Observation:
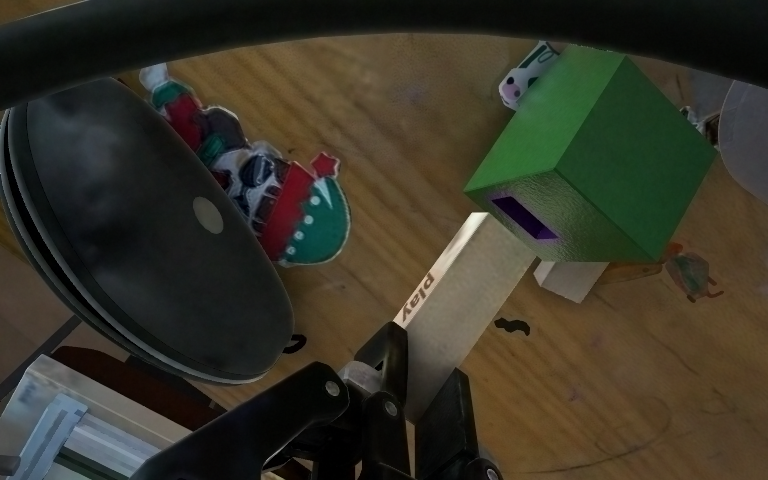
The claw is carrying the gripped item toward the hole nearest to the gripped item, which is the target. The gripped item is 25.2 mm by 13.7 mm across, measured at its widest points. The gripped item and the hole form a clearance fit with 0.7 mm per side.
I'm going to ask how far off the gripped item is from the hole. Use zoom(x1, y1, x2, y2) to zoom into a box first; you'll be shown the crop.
zoom(320, 110, 620, 410)
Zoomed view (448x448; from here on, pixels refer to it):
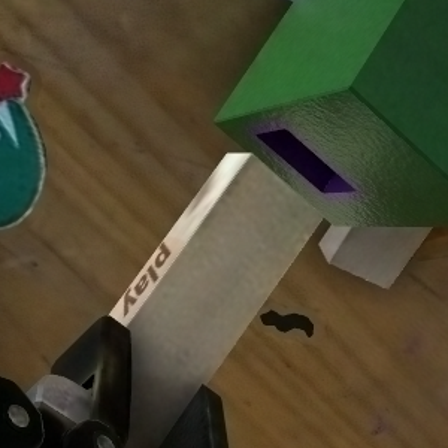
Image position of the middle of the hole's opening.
(305, 162)
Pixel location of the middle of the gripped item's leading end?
(275, 183)
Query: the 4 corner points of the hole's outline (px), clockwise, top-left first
(254, 134), (285, 128), (357, 191), (322, 193)
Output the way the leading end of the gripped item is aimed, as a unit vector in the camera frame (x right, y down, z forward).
[0.60, -0.79, 0.13]
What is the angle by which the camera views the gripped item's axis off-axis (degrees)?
74 degrees
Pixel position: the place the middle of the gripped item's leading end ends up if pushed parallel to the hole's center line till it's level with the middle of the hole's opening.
(305, 137)
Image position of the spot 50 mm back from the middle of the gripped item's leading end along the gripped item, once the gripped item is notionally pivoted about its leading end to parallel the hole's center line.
(165, 355)
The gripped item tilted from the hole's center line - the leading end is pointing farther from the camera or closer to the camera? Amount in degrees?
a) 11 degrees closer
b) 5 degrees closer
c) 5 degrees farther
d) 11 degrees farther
b
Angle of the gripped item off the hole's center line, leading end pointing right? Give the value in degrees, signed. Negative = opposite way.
3
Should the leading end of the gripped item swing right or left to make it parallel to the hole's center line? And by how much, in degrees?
left, 3 degrees
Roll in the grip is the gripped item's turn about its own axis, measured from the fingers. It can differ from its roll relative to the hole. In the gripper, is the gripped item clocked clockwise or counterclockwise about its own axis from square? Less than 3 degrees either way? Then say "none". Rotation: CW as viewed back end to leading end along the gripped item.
none
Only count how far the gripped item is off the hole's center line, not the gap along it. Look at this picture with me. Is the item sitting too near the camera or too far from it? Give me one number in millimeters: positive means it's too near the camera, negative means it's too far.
+14 mm
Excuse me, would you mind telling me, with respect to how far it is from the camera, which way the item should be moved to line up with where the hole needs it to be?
Farther from the camera
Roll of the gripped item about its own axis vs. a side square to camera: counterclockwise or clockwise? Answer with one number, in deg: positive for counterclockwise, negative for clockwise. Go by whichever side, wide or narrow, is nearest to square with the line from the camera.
-25
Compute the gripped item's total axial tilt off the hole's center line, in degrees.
5 degrees
